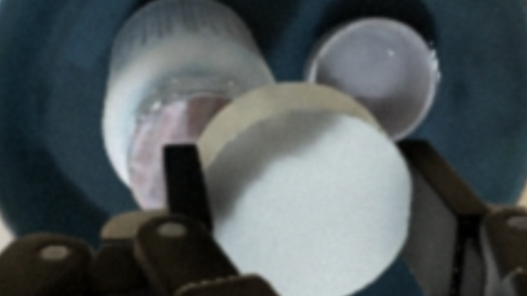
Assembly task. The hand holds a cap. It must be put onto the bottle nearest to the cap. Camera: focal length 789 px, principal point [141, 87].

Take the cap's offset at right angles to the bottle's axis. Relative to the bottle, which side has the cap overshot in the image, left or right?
Right
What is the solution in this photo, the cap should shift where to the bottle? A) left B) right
A
